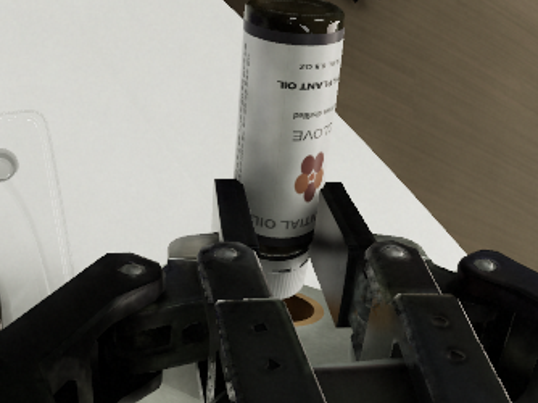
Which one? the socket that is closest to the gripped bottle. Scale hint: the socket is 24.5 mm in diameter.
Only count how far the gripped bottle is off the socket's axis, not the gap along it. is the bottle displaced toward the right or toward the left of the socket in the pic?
toward the left
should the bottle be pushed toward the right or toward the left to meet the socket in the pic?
toward the right
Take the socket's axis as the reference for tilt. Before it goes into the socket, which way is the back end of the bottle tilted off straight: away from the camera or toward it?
The back end is tilted 17.5° toward the camera.
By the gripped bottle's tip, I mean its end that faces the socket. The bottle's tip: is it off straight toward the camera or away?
Away, by 17.5°.
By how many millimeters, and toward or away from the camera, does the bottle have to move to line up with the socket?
5 mm away from the camera.
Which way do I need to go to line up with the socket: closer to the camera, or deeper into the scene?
Deeper into the scene.
